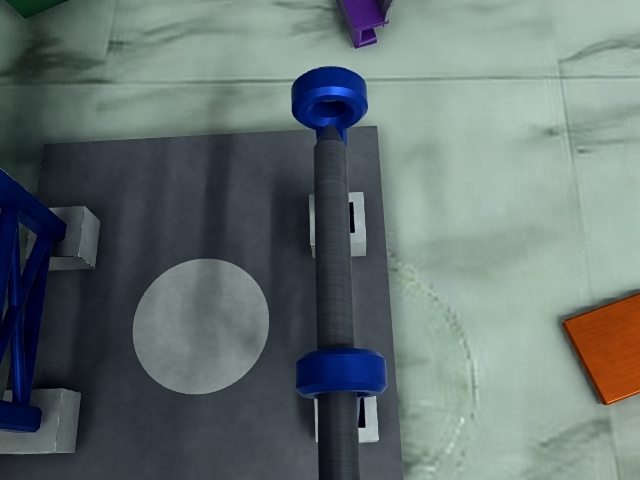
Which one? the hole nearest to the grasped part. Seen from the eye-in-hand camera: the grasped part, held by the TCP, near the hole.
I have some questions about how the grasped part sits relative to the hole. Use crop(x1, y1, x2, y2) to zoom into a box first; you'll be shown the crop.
crop(260, 70, 420, 230)
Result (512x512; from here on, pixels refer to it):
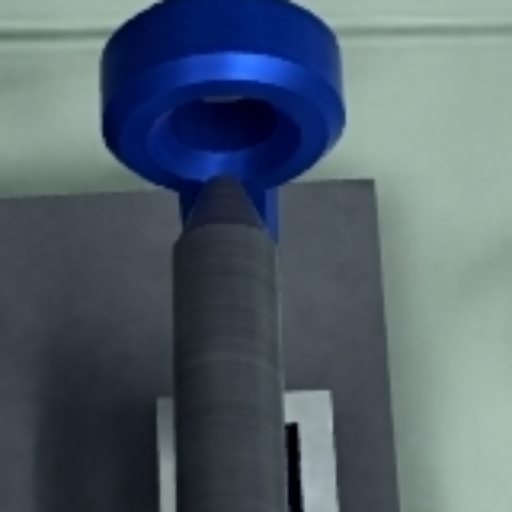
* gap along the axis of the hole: 4.1 mm
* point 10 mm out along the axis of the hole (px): (227, 217)

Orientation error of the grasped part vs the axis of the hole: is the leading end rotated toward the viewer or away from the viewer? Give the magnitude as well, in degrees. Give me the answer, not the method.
away, 2.6°

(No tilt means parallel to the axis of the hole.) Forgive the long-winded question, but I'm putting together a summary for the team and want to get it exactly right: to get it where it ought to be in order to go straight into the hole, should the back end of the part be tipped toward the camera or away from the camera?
Away
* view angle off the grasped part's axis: 55.7°
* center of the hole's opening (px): (223, 140)
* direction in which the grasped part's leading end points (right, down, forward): [-0.02, -0.92, 0.40]
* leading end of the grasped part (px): (222, 183)
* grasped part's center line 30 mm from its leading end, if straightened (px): (232, 421)
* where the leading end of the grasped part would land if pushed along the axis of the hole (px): (221, 152)

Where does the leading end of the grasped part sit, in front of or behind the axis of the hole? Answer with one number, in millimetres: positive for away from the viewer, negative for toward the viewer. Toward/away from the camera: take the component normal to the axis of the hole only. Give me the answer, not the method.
2.5
